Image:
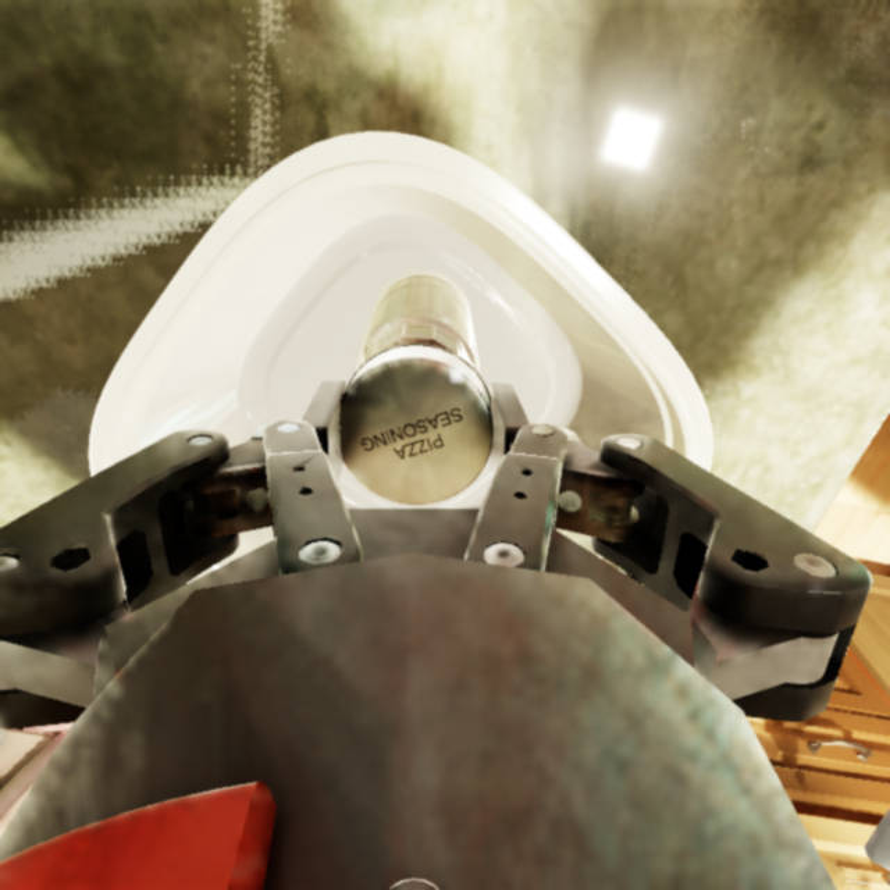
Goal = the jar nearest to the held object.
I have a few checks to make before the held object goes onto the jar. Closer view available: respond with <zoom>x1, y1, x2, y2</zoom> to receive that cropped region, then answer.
<zoom>280, 300, 540, 560</zoom>
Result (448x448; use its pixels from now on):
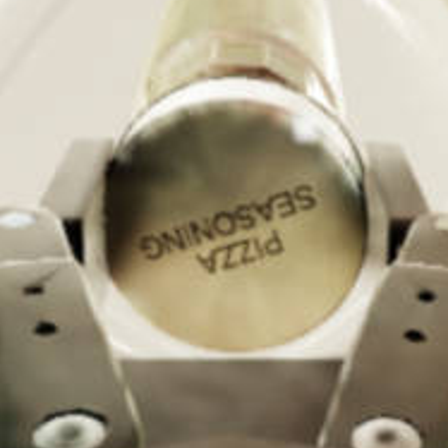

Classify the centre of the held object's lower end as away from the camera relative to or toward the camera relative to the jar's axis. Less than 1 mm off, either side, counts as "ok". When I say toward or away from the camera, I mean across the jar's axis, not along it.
away

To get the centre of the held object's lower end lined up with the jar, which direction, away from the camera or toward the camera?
toward

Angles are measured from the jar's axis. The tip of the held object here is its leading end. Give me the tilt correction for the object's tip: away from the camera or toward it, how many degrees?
Toward the camera, 5°

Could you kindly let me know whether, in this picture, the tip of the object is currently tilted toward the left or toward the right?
The tip is tilted toward the right.

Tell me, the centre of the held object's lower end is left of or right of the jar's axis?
right

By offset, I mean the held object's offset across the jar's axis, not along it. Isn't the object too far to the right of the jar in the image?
Yes

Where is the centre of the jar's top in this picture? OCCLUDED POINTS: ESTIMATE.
(234, 155)

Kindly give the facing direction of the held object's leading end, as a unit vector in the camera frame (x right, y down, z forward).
[0.02, -0.38, 0.93]

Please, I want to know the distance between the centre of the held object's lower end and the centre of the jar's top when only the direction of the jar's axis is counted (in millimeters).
15 mm

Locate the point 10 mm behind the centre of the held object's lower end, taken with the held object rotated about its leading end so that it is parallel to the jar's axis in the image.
(235, 228)

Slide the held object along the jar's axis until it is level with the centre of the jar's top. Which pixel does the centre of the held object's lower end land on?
(240, 166)

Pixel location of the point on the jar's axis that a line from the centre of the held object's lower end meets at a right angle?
(231, 189)
